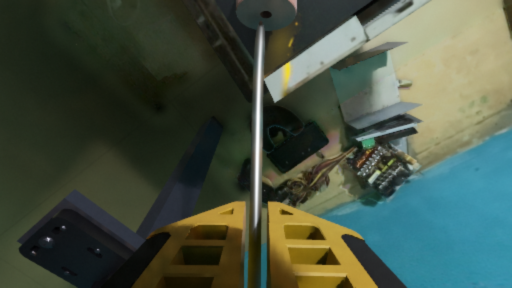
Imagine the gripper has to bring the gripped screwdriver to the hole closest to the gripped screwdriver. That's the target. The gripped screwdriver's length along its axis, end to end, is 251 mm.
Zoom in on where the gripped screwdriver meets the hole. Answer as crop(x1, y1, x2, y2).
crop(210, 0, 310, 100)
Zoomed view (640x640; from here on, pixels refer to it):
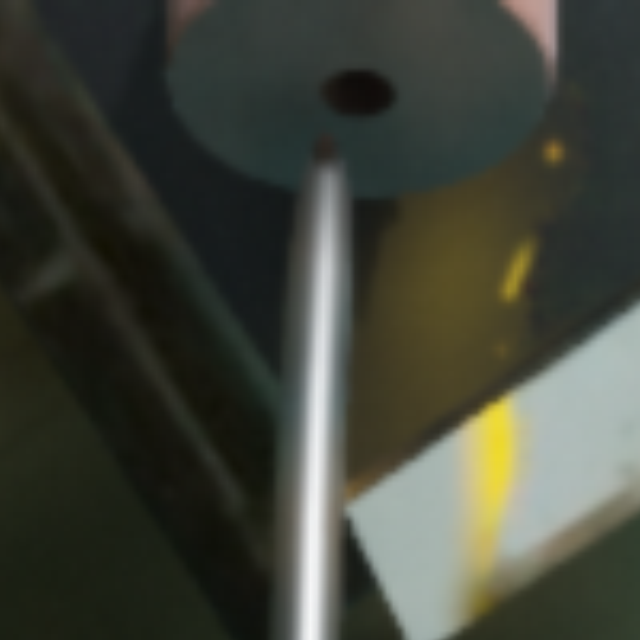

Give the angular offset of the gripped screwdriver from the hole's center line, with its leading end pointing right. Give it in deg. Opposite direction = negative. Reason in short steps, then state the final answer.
Leading end at x=325, y=139
30 mm back along its center line: x=317, y=473
If it were straight, that would be at x=310, y=512
The difference has a component of 6.3 px right
At about 13.31 px/mm, that's 6.3 / 13.31 = 0.5 mm
Its rear end leans asin(0.5 / 30) = 1° that way, so its leading end points left
So: -1

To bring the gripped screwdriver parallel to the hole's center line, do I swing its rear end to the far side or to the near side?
Far side

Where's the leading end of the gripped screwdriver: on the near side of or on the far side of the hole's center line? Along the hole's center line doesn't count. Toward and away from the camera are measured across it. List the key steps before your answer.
Leading end at x=325, y=139, hole at x=358, y=94
Gap along the axis ≈ 2.8 mm
Pushed straight in, it lands at x=327, y=105
Its miss has a component of 12.2 px to the far side
Scale that way ≈ 7.85 px/mm
Offset = 12.2 / 7.85 = 1.6 mm
So: Far side

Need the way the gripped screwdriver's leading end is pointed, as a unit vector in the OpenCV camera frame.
[0.03, -0.96, 0.28]

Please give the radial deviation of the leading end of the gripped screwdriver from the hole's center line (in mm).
2.8
